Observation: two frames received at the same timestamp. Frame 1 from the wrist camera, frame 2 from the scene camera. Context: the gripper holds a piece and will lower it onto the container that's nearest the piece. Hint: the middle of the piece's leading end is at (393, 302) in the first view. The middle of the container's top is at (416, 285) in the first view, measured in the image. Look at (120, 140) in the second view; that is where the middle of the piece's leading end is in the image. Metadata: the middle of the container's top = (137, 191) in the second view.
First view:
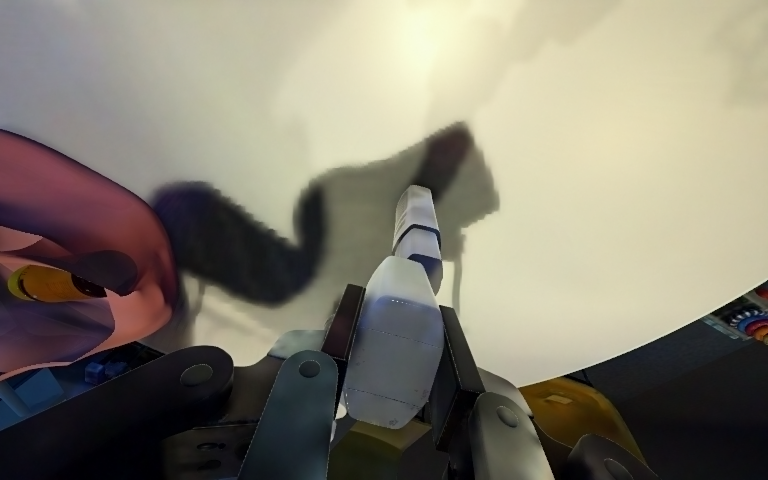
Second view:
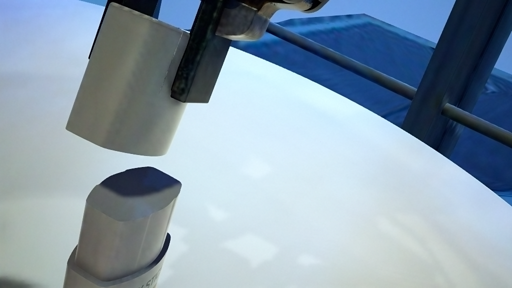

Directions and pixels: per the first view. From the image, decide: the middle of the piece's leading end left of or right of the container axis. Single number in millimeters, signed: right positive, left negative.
-11.3
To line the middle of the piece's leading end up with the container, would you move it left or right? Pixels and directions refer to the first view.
Right
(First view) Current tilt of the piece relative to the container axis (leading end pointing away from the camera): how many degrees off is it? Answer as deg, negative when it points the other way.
19
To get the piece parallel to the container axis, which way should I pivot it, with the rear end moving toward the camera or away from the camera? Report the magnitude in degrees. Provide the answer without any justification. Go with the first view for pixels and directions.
Away, 19°
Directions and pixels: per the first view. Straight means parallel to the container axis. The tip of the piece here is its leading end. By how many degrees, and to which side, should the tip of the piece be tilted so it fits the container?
2° to the right
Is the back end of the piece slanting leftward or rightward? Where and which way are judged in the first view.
It slants rightward.
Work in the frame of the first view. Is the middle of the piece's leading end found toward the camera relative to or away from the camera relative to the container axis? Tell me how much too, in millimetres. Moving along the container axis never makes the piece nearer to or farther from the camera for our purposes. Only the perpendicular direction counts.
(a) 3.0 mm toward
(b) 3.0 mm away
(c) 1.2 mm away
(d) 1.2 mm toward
a
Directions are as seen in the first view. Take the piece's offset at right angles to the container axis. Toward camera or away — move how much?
3.0 mm away from the camera.
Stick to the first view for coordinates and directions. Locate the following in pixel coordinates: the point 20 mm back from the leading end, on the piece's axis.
(392, 324)
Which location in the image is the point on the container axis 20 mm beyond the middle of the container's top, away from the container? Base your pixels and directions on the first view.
(417, 314)
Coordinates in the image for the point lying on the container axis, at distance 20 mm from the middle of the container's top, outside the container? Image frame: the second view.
(149, 144)
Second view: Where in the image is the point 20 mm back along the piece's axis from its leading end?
(140, 89)
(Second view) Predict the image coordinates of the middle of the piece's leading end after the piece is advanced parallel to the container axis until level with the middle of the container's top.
(112, 177)
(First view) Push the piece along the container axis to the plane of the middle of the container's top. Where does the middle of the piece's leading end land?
(395, 280)
